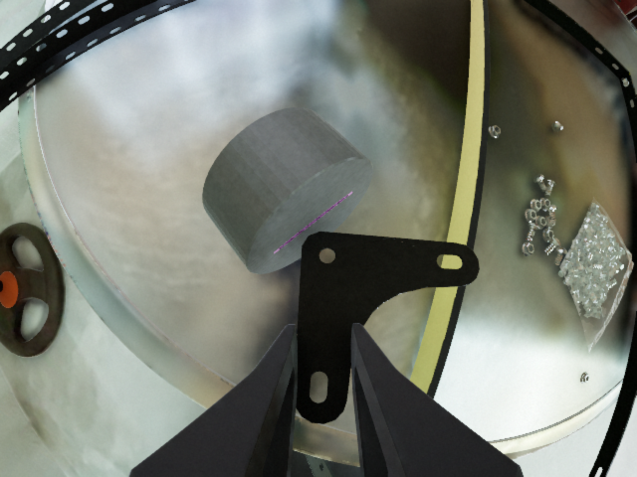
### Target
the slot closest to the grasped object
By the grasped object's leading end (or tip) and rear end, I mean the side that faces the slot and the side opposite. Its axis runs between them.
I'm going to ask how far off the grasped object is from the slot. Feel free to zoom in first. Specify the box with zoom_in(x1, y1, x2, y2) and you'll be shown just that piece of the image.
zoom_in(170, 120, 450, 400)
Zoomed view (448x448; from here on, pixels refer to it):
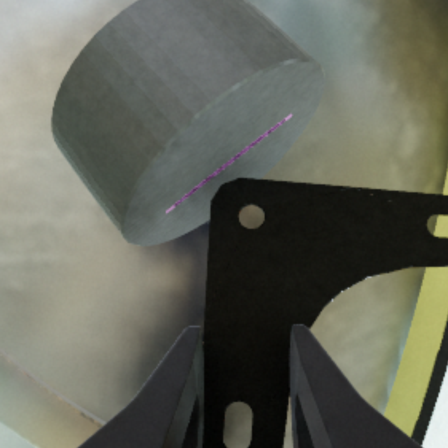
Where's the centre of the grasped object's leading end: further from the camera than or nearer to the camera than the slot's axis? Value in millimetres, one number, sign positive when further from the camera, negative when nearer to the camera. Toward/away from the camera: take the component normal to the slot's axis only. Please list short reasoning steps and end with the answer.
Leading end at (221, 184), slot at (231, 161)
Gap along the axis ≈ 3.0 mm
Pushed straight in, it lands at (214, 176)
Its miss has a component of 0.2 px further from the camera
Scale that way ≈ 1.28 px/mm
Offset = 0.2 / 1.28 = 0.2 mm
Answer: 0.2
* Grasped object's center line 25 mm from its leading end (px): (289, 256)
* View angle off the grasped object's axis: 70°
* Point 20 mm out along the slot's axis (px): (283, 219)
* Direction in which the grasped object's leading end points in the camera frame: [-0.66, -0.69, 0.31]
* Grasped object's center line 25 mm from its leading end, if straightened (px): (286, 259)
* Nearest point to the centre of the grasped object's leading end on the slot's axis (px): (238, 169)
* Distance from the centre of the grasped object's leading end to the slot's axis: 5.8 mm
